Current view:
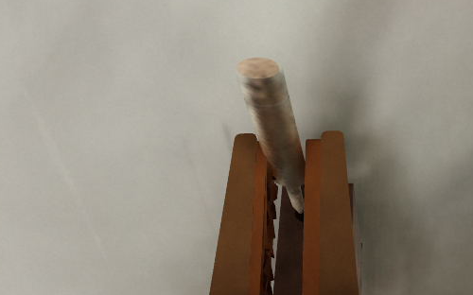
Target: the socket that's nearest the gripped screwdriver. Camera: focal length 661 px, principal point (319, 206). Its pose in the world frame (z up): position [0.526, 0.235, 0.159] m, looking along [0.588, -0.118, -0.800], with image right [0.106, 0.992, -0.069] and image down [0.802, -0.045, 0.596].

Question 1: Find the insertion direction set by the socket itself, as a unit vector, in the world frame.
[0.91, -0.02, -0.42]
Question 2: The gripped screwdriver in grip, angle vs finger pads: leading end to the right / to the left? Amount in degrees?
Right, 1 degree
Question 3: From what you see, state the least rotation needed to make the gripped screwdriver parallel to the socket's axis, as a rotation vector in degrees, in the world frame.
[0, -5, 1]
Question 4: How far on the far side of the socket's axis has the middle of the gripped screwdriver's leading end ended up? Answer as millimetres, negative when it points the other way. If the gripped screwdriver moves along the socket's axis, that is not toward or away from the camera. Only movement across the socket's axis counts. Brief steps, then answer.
Leading end at (300, 212), socket at (309, 214)
Gap along the axis ≈ 8.4 mm
Pushed straight in, it lands at (305, 228)
Its miss has a component of 12.4 px nearer to the camera
Scale that way ≈ 3.58 px/mm
Offset = 12.4 / 3.58 = 3.5 mm
So: -3.5
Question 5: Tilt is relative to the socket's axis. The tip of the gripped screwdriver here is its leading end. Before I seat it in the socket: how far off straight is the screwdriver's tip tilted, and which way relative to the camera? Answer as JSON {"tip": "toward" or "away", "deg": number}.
{"tip": "away", "deg": 6}
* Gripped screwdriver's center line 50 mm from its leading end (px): (265, 95)
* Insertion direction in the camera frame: [0.11, 0.48, 0.87]
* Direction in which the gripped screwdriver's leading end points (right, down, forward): [0.09, 0.39, 0.92]
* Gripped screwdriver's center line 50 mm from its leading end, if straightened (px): (260, 72)
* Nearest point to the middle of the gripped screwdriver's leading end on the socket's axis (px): (305, 197)
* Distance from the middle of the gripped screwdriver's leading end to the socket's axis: 4.0 mm
